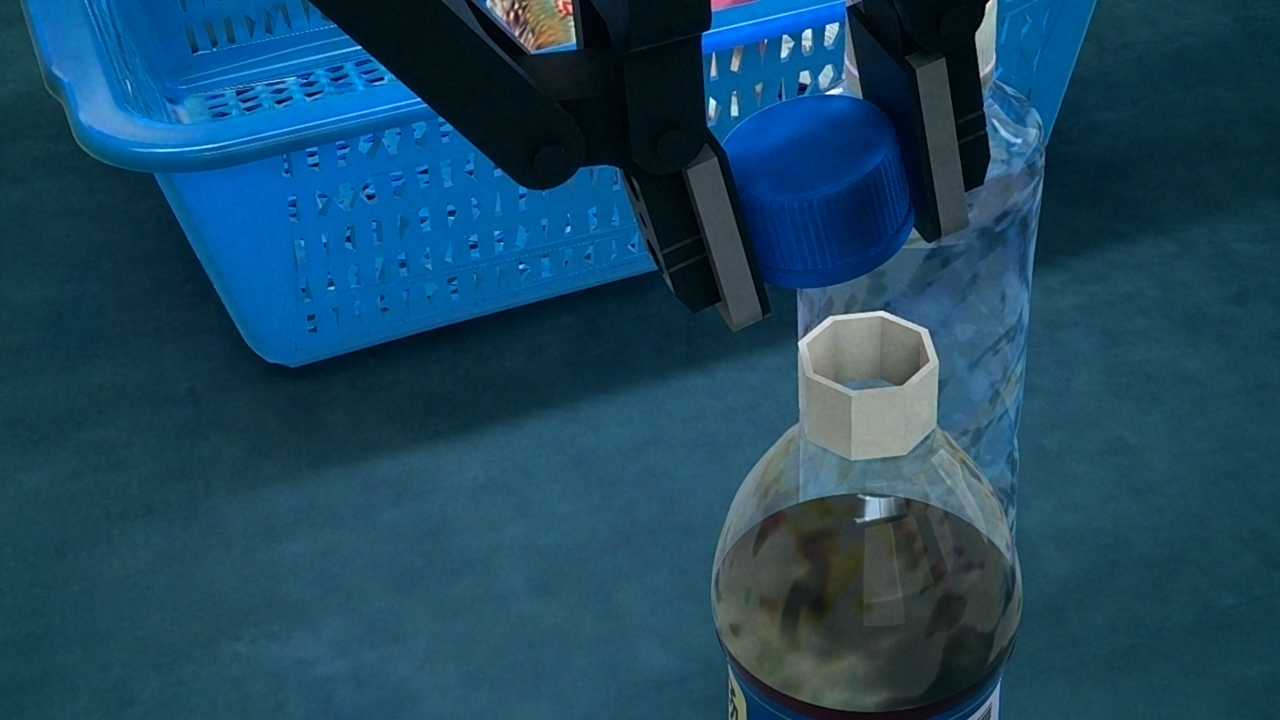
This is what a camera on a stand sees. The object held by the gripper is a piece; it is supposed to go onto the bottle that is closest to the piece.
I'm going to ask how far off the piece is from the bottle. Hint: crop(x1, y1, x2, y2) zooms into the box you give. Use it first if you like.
crop(660, 90, 1060, 490)
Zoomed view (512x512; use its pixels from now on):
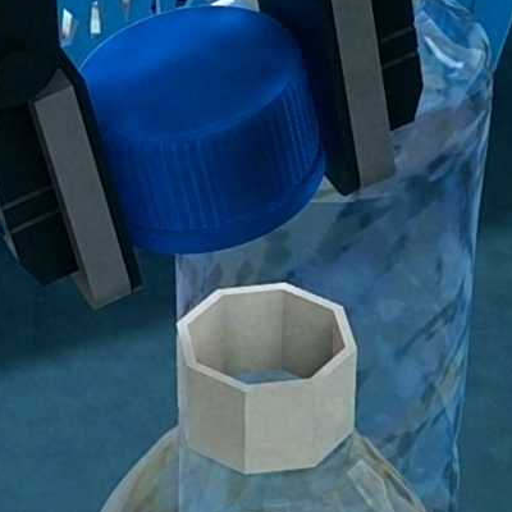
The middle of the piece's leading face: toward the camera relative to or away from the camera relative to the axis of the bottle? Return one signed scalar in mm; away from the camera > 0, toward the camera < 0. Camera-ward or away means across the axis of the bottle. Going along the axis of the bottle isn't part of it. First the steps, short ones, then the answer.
Lower end at (209, 179), bottle at (265, 335)
Gap along the axis ≈ 28.8 mm
Pushed straight on, it lands at (210, 352)
Its miss has a component of 17.2 px toward the camera
Scale that way ≈ 4.43 px/mm
Offset = 17.2 / 4.43 = 3.9 mm
Answer: -3.9
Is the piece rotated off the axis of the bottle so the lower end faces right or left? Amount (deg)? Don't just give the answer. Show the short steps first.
Lower end at (209, 179)
10 mm back along its center line: (194, 118)
If it were straight, that would be at (208, 114)
The difference has a component of 14.0 px left
At about 7.84 px/mm, that's 14.0 / 7.84 = 1.8 mm
Its upper end leans asin(1.8 / 10) = 10° that way, so its lower end points right
Answer: 10° right
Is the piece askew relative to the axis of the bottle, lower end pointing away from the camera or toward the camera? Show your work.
Lower end at (209, 179)
10 mm back along its center line: (194, 118)
If it were straight, that would be at (208, 114)
The difference has a component of 2.9 px toward the camera
At about 4.21 px/mm, that's 2.9 / 4.21 = 0.7 mm
Its upper end leans asin(0.7 / 10) = 4° that way, so its lower end points away from the camera
Answer: Away
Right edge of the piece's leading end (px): (326, 161)
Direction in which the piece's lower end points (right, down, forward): [0.25, 0.73, 0.63]
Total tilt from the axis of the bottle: 11°
